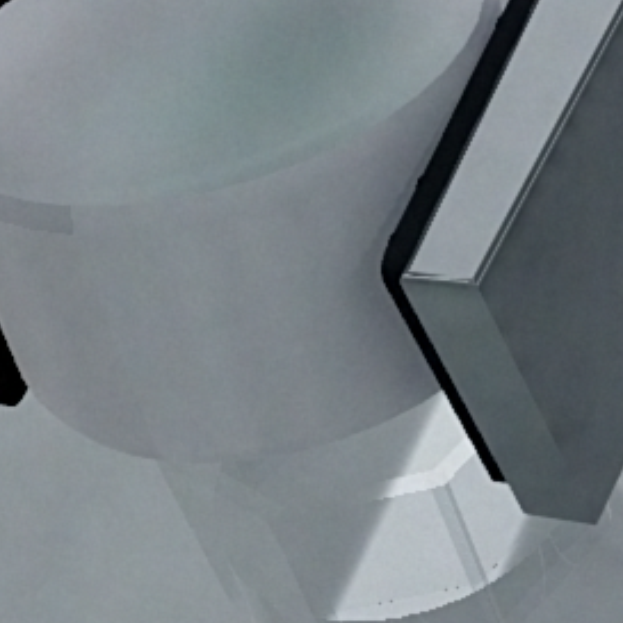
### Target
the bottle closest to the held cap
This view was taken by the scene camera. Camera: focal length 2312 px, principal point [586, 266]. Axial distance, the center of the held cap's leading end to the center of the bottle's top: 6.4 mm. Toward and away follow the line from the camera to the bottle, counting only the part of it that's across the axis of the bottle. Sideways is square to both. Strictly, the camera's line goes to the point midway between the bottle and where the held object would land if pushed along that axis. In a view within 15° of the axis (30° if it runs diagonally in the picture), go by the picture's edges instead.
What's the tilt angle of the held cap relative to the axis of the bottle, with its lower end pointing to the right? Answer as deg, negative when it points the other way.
-5

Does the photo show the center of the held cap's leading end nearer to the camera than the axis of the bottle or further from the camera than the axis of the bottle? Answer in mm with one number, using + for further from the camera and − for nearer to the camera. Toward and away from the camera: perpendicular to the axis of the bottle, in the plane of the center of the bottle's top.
-0.2

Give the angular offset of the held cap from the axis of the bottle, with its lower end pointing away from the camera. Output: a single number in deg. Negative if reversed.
-6

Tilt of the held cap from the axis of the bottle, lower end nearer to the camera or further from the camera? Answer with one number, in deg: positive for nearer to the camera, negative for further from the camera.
6
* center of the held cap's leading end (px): [291, 294]
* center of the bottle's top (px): [355, 348]
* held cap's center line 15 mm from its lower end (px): [223, 90]
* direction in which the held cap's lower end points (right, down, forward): [0.19, 0.79, 0.58]
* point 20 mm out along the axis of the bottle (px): [253, 111]
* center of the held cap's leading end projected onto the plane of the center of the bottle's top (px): [323, 365]
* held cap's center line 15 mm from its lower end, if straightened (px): [208, 111]
